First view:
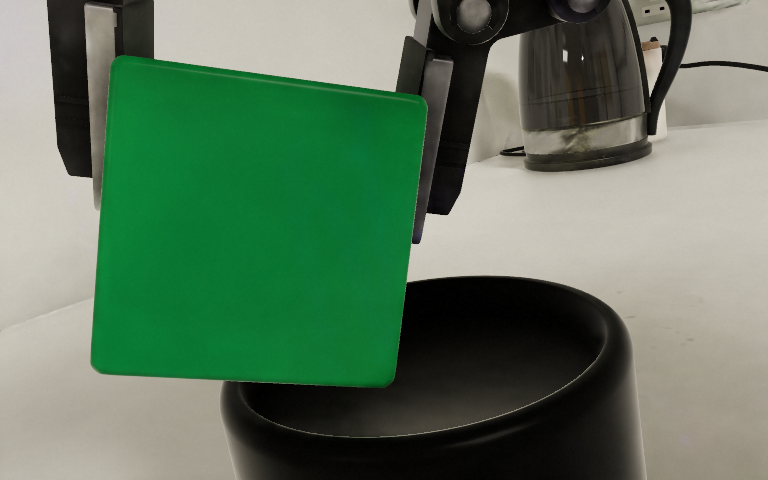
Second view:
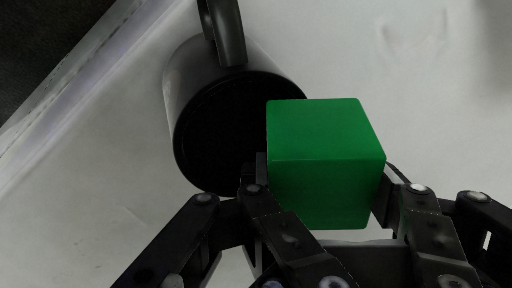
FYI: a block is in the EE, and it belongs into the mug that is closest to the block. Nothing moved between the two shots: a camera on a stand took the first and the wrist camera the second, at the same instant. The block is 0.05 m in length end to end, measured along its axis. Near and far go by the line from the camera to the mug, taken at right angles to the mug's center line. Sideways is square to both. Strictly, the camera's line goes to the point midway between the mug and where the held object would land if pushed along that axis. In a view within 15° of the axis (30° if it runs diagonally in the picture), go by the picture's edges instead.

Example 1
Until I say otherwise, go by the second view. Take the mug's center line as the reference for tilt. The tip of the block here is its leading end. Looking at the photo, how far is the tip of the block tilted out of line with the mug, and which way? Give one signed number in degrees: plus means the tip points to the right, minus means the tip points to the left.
17°
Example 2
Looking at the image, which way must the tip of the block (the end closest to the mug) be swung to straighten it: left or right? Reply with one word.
left
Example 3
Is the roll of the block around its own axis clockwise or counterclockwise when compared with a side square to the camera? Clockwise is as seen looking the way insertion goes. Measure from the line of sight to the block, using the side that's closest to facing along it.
Clockwise
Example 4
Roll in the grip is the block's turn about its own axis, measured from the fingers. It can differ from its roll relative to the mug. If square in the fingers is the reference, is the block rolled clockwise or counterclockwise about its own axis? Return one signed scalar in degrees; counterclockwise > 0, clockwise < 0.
1
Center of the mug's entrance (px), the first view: (417, 337)
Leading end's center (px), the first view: (250, 342)
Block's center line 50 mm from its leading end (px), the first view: (274, 90)
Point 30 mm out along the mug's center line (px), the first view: (395, 203)
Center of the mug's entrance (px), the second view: (248, 143)
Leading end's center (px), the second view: (309, 134)
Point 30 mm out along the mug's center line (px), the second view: (264, 174)
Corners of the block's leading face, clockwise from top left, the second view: (265, 99), (358, 96), (345, 164), (267, 166)
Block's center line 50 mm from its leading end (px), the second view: (322, 199)
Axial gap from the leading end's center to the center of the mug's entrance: 0.0089 m
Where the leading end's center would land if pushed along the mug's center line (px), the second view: (302, 127)
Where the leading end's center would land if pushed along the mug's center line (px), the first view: (259, 382)
